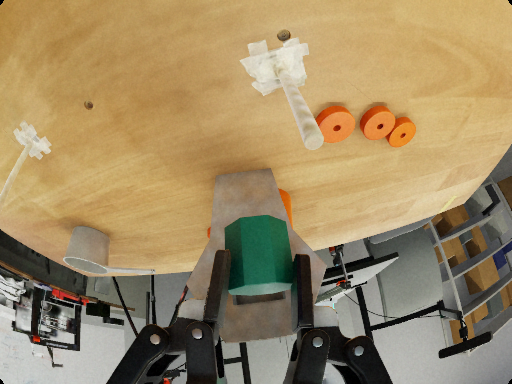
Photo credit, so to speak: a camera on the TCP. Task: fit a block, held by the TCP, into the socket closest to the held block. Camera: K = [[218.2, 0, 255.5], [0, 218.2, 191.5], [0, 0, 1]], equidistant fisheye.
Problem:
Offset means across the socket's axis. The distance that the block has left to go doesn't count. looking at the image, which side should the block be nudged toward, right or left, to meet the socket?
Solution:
left
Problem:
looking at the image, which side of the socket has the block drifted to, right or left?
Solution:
right
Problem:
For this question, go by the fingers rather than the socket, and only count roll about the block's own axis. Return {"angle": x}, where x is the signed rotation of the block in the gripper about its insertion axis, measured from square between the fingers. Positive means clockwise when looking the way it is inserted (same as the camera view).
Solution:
{"angle": -9}
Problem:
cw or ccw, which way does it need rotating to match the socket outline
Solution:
ccw
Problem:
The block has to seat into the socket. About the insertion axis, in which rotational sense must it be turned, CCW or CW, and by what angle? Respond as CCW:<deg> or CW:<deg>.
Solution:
CCW:2
